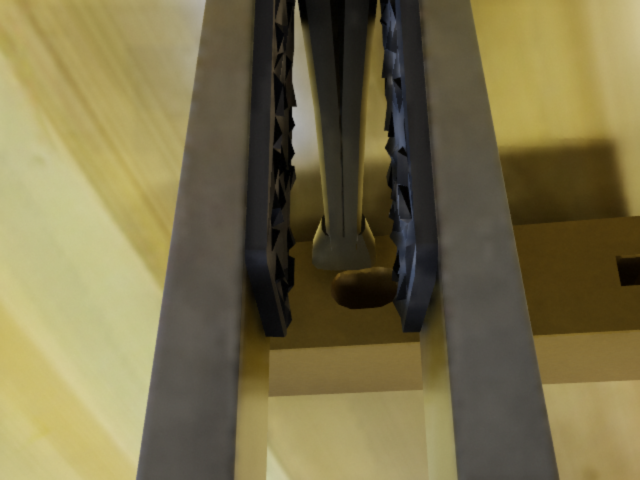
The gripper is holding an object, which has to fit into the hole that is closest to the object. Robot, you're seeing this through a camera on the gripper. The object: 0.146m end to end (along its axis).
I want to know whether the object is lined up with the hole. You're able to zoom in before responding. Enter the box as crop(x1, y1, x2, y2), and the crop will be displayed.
crop(170, 150, 440, 420)
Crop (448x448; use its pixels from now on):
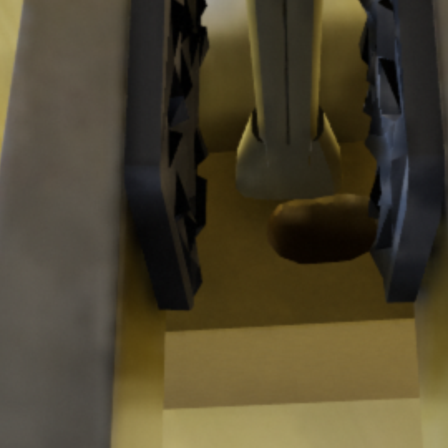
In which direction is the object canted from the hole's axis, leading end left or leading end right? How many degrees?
11° left
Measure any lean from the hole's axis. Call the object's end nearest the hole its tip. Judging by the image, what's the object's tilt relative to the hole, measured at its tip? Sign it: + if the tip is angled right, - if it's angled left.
-11°
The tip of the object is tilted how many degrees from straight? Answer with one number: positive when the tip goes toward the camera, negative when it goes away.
+10°
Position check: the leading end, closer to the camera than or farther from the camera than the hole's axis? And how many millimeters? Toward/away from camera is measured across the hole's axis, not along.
5.4 mm farther
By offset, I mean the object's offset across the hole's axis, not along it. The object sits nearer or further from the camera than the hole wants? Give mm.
Further, 5.4 mm.
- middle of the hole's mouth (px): (325, 228)
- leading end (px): (289, 187)
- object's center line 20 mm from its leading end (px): (286, 81)
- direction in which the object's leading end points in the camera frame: [0.04, 0.61, 0.79]
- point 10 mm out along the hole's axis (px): (315, 197)
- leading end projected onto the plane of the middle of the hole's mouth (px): (293, 197)
